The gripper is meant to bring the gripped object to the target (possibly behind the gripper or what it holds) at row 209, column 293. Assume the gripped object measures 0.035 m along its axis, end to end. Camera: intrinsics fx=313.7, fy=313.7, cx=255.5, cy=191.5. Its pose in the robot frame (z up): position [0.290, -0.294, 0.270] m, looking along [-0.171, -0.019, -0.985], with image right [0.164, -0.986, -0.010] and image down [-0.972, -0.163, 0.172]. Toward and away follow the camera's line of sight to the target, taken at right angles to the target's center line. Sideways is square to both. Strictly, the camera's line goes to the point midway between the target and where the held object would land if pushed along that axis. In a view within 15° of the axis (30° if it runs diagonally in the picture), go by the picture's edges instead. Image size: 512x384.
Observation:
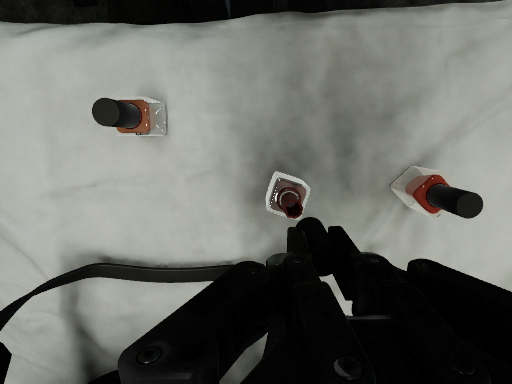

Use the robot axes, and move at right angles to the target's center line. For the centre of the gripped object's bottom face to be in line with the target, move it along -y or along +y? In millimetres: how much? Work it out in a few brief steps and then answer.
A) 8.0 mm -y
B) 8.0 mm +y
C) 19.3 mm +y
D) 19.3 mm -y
Move right ≈ -2.7 mm, along [0.60, -0.80, 0.00]
Move farther from the camera ≈ -9.8 mm, along [-0.80, -0.60, 0.00]
y: -2.7 × -0.8 + -9.8 × -0.6 = 8.0 mm
Final answer: B
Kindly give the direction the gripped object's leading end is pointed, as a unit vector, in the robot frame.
[0.13, 0.06, -0.99]
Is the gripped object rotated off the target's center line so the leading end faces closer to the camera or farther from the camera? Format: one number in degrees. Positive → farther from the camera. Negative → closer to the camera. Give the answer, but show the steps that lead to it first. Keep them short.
If it were straight, the gripped object would be seen about 19° from end-on
It's seen about 27° from end-on
Its back end leans 27 - 19 = 8° farther from the camera, so its leading end points closer to the camera
Final answer: -8
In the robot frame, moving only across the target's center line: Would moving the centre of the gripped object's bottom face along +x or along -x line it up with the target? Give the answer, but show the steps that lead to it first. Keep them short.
Move right ≈ -2.7 mm, along [0.60, -0.80, 0.00]
Move farther from the camera ≈ -9.8 mm, along [-0.80, -0.60, 0.00]
x: -2.7 × 0.6 + -9.8 × -0.8 = 6.2 mm
Final answer: +x
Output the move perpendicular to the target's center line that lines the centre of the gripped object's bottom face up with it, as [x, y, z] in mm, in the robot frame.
[6.3, 8.1, 0.0]
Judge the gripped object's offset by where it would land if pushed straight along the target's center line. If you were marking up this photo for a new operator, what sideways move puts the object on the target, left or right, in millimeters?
Left, 2.7 mm
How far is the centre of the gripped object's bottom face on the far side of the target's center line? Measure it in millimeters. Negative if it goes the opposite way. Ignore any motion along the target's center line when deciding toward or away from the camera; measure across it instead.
9.8
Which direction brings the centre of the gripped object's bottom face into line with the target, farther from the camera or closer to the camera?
Closer
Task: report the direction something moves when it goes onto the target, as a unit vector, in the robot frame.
[0.00, 0.00, -1.00]
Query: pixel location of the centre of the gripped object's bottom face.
[309, 230]
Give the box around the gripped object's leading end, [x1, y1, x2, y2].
[294, 216, 323, 243]
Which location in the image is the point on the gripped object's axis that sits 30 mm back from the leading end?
[320, 256]
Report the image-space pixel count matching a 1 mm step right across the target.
1.6
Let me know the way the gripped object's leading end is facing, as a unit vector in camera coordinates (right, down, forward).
[-0.03, -0.31, 0.95]
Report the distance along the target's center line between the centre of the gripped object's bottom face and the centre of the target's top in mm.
Unclear from nearly end-on: about 10 to 31 mm. A side view would help.
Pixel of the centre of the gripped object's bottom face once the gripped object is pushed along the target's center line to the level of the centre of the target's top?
[304, 220]
